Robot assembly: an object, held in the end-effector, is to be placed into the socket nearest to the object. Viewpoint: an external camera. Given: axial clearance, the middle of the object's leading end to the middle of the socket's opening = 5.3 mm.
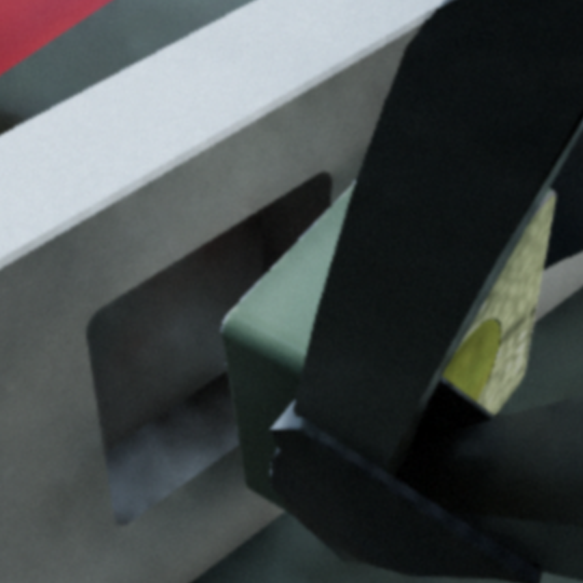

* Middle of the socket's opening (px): (219, 357)
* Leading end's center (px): (320, 320)
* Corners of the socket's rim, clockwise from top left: (83, 318), (333, 163), (321, 386), (116, 532)
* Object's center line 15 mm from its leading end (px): (419, 368)
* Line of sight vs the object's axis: 67°
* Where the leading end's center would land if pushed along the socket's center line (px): (291, 301)
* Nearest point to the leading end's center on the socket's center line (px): (247, 377)

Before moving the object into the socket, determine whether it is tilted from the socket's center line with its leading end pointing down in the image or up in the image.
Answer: Down

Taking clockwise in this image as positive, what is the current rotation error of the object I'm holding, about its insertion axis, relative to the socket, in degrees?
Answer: -8°

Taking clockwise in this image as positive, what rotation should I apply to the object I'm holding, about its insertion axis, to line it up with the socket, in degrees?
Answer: +8°

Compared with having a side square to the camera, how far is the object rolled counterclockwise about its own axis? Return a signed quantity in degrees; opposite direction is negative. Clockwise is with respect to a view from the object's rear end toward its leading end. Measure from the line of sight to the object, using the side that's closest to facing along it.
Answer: -34

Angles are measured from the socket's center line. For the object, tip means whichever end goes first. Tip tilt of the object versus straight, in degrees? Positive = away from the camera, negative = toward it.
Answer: -6°

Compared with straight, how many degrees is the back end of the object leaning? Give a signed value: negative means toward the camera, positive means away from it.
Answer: +6°

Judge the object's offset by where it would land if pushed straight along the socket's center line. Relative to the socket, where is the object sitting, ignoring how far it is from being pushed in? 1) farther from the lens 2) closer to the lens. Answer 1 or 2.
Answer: 1
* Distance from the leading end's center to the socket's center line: 13.3 mm
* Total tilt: 8°
